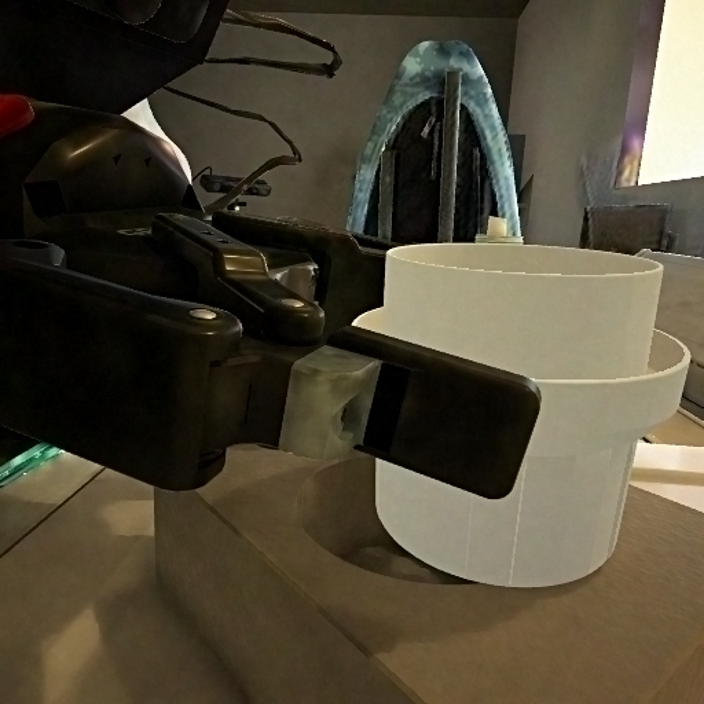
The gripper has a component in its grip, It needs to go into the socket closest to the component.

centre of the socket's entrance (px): (421, 505)
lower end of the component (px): (490, 512)
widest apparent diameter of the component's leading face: 242 px
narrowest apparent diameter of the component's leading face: 125 px
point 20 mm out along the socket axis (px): (427, 435)
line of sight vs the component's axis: 59°
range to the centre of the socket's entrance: 15.7 cm
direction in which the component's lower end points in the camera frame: [-0.02, 0.96, 0.28]
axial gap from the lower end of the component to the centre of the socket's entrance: 0.31 cm
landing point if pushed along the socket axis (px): (488, 523)
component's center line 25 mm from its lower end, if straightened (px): (501, 419)
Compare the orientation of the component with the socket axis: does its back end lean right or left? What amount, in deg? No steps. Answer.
1° left
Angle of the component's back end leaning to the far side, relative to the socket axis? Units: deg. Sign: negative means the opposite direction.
-4
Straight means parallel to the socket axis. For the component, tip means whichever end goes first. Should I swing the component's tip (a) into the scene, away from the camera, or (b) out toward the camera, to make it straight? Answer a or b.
b
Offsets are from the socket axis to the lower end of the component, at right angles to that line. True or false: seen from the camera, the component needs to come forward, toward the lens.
False
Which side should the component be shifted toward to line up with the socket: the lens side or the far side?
the far side
